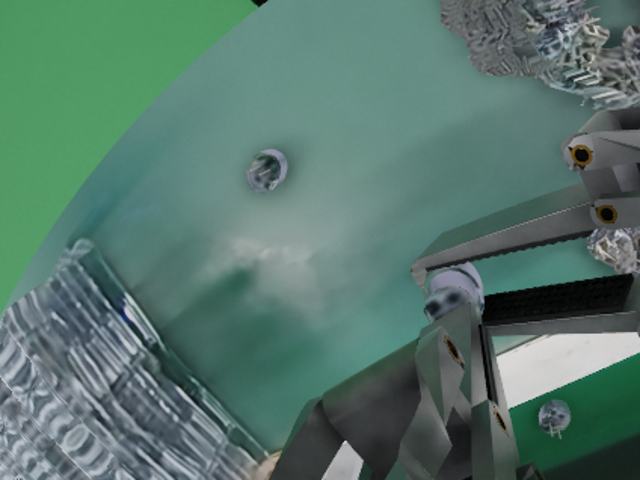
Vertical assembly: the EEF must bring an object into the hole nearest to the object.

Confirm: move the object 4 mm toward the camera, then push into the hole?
No. Swing the object's rear end 7° away from the camera, pivoting on its leading end. Then make that move, and push it straight in.
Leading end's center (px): [453, 314]
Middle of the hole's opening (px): [454, 298]
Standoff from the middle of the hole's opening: 7 mm
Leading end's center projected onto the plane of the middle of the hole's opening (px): [454, 306]
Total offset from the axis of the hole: 4 mm
